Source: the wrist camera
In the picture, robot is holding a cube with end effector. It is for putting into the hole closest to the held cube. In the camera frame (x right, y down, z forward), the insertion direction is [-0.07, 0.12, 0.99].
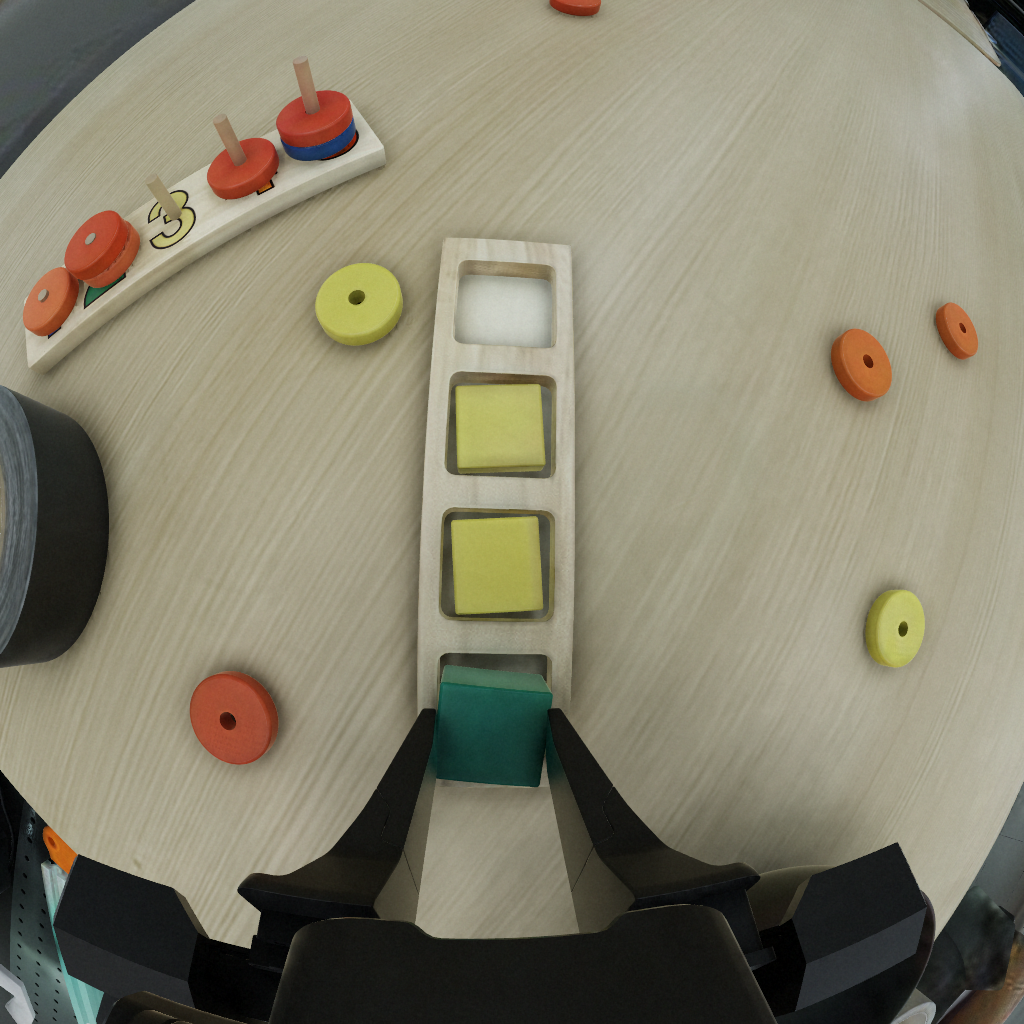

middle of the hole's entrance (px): (494, 708)
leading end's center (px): (488, 713)
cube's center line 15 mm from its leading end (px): (490, 727)
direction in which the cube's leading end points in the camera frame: [-0.08, 0.07, 0.99]
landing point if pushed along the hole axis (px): (488, 711)
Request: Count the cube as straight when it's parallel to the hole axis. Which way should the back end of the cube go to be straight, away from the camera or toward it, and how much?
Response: Toward the camera, 2.9 degrees.
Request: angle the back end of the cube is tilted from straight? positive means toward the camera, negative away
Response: -2.9°
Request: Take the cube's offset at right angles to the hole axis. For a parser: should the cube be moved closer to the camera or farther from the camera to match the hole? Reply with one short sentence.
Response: It should be moved closer to the camera.
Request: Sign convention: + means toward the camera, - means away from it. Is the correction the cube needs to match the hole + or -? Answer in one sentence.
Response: The correction is +.
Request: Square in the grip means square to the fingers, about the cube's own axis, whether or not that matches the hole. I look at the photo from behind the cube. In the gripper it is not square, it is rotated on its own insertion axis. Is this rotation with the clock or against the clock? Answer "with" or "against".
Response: with
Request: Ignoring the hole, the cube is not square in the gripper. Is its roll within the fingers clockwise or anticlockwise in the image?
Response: Clockwise
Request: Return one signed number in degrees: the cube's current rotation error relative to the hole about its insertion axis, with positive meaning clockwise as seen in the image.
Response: 5.2
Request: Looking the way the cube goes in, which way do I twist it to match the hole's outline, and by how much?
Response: Counterclockwise, 5.2°
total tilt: 2.9°
